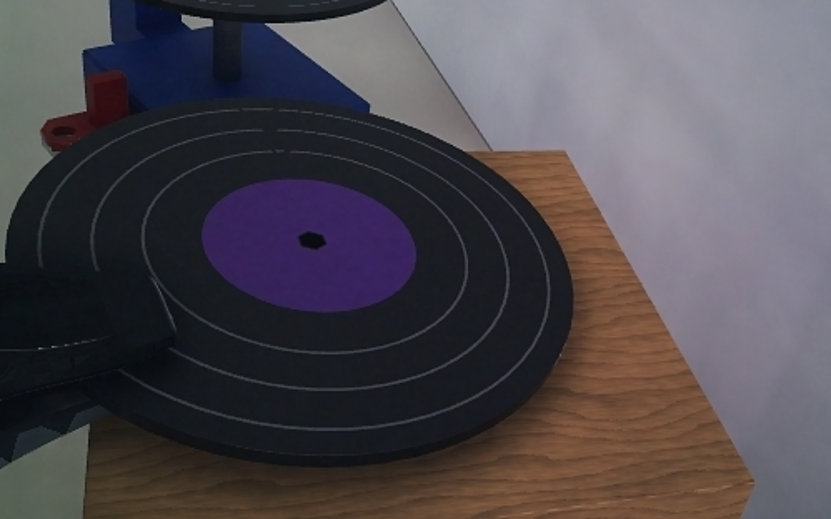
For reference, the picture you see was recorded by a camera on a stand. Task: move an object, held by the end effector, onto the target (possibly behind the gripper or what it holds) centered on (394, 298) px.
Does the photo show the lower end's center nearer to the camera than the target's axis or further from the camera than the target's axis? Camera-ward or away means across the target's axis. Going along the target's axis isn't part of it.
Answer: further

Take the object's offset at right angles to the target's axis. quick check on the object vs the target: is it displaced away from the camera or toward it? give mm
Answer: away from the camera, 5.8 mm

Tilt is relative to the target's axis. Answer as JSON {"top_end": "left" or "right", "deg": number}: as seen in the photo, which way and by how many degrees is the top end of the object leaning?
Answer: {"top_end": "right", "deg": 5}

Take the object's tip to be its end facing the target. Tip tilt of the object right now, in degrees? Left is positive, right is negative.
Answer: +5°

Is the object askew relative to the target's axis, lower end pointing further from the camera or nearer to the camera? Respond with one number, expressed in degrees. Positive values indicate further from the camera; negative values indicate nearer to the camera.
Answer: 1

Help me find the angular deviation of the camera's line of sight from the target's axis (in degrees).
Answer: 50°

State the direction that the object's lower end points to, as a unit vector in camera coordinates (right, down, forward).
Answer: [-0.26, 0.81, 0.53]

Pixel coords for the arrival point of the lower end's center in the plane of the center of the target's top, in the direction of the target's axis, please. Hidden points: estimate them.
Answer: (308, 278)
